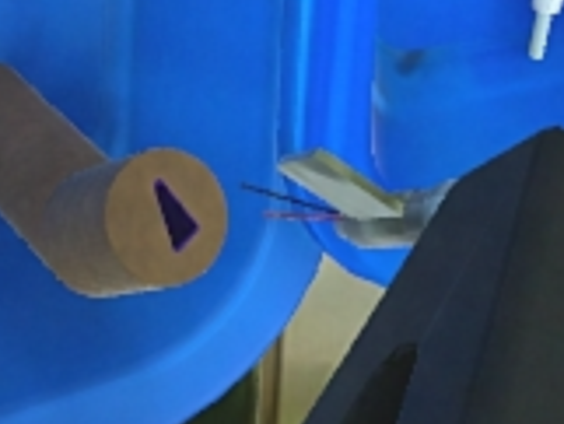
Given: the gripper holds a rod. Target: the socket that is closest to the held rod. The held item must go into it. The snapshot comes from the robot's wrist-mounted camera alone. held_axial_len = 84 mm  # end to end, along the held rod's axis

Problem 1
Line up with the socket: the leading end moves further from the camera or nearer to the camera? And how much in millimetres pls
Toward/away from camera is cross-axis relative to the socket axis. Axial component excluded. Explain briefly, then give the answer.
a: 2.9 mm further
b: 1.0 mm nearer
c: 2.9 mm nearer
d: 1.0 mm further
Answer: Leading end at [252, 200], socket at [168, 215]
Gap along the axis ≈ 26.7 mm
Pushed straight in, it lands at [146, 224]
Its miss has a component of 22.8 px nearer to the camera
Scale that way ≈ 7.78 px/mm
Offset = 22.8 / 7.78 = 2.9 mm
Final answer: a

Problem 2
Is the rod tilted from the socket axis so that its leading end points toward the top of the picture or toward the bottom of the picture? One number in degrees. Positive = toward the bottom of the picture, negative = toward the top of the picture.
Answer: -1

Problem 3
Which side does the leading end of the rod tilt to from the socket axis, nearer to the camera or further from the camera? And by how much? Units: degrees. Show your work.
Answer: Leading end at [252, 200]
50 mm back along its center line: [426, 171]
If it were straight, that would be at [545, 133]
The difference has a component of 115.5 px nearer to the camera
At about 10.47 px/mm, that's 115.5 / 10.47 = 11.0 mm
Its rear end leans asin(11.0 / 50) = 13° that way, so its leading end points further from the camera
Final answer: further, 13 degrees

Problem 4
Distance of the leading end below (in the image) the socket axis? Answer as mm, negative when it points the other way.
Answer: 0.4

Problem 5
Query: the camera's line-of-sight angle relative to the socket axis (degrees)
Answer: 25 degrees

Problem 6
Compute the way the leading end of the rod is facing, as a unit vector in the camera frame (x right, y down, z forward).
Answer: [-0.28, 0.26, 0.92]

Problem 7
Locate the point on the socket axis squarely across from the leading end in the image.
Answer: [275, 191]
